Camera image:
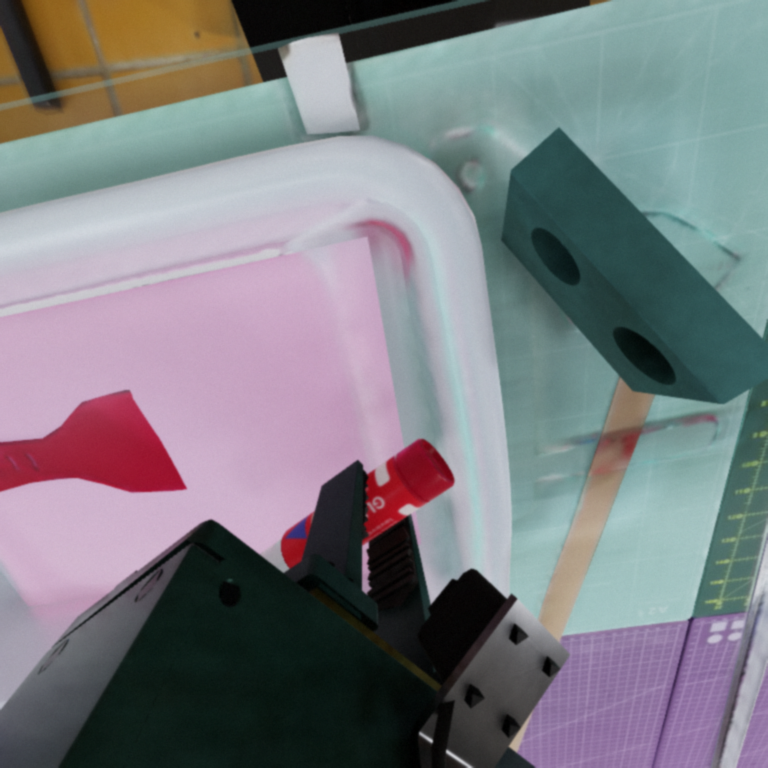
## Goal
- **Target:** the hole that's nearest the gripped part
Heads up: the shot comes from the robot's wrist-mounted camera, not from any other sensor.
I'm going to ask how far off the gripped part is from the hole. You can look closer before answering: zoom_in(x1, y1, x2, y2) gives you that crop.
zoom_in(348, 180, 768, 600)
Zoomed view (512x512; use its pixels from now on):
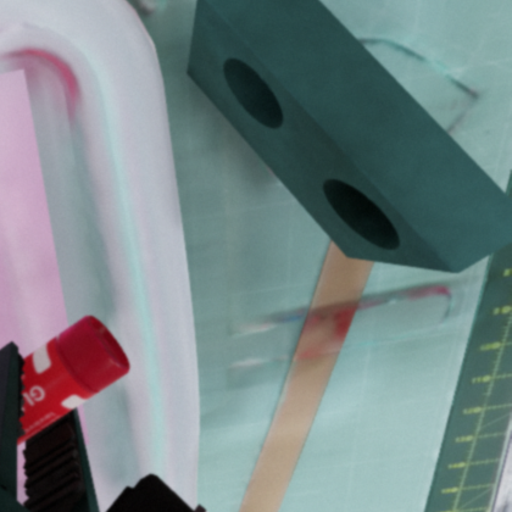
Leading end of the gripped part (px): (109, 341)
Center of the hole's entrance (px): (358, 214)
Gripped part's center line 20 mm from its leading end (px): (70, 370)
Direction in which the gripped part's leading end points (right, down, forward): [0.75, -0.63, -0.19]
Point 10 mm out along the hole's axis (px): (330, 233)
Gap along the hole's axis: 93.5 mm
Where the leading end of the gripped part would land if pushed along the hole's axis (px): (330, 187)
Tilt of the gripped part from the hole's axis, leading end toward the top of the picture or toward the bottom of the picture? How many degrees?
2.3 degrees up
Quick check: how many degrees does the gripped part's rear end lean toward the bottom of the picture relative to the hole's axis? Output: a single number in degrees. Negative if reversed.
2.3
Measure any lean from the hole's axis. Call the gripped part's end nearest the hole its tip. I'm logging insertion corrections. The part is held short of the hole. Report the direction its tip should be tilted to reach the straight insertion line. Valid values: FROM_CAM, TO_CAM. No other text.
TO_CAM
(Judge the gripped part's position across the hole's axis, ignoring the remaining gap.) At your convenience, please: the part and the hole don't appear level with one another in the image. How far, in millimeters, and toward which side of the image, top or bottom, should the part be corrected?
Toward the bottom, 11.8 mm
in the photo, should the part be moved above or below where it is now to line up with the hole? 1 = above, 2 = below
2
